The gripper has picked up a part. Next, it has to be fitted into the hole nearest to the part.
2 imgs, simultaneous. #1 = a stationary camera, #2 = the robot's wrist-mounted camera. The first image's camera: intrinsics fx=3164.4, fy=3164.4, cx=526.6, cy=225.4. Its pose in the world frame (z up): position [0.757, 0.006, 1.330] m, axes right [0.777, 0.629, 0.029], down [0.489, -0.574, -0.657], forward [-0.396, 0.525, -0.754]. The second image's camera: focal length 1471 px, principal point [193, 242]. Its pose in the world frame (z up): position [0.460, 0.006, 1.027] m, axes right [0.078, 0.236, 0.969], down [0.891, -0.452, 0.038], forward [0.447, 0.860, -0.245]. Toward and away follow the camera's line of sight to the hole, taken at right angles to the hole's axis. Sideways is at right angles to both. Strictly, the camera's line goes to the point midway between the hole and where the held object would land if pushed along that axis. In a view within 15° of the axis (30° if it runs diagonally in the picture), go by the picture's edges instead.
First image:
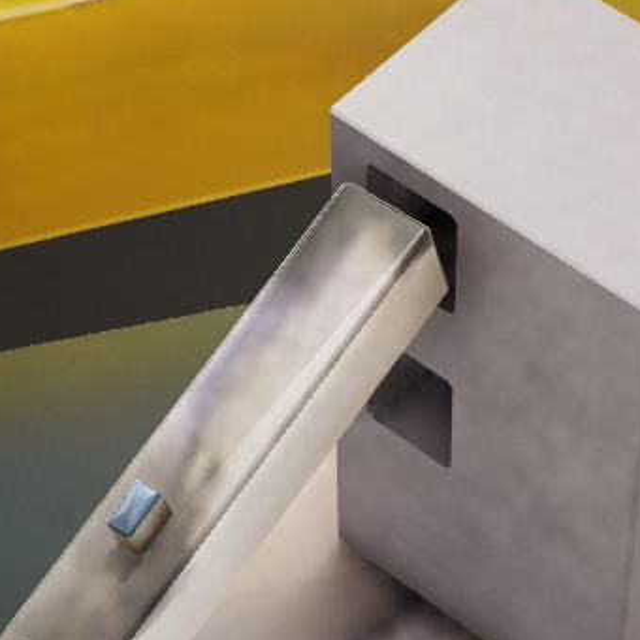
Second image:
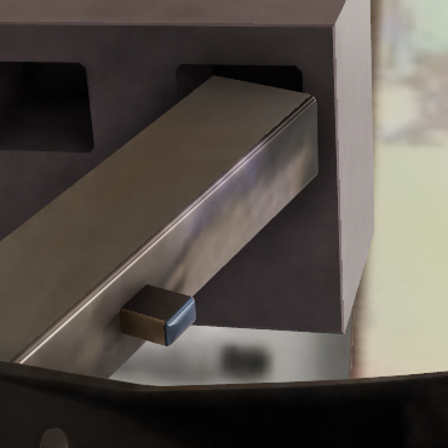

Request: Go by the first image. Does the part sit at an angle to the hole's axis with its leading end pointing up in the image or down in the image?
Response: Up
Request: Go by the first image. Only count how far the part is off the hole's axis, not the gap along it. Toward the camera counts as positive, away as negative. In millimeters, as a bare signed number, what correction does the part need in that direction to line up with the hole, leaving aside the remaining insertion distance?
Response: -5.0
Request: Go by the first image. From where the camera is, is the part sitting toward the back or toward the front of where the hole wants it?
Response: front
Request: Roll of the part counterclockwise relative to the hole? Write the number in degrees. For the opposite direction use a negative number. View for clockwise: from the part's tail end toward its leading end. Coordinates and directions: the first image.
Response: -2
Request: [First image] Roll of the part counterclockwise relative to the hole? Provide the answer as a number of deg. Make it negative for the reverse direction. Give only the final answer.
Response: -2
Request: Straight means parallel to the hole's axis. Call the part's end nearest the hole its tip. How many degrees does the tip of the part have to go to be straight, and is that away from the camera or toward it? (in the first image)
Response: 14°, away from the camera
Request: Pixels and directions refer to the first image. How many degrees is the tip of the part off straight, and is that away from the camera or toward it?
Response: 14°, toward the camera
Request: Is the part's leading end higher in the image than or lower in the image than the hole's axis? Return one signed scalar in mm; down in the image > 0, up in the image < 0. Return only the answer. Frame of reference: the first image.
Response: -1.9
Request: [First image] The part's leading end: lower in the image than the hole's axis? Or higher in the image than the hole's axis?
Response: Higher
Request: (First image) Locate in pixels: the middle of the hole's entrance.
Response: [410, 239]
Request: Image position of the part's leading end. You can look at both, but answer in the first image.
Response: [399, 232]
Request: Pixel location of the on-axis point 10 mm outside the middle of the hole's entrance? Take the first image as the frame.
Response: [367, 278]
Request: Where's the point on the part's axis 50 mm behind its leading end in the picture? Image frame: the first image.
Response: [199, 501]
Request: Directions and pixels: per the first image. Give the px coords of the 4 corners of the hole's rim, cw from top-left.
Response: [366, 160], [457, 219], [454, 317], [366, 259]
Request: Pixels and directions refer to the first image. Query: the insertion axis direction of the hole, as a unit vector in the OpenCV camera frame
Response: [0.63, -0.57, 0.52]
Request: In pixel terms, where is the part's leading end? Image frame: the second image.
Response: [266, 124]
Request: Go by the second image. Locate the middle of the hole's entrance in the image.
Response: [240, 111]
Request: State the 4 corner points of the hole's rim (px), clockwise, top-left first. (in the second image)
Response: [174, 64], [301, 65], [305, 159], [182, 155]
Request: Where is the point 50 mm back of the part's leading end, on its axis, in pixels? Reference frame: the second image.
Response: [108, 261]
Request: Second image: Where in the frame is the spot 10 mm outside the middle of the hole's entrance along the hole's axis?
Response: [228, 133]
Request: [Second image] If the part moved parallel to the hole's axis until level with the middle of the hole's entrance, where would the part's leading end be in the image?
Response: [269, 116]
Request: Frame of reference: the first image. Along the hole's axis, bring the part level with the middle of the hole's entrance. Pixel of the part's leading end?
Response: [414, 219]
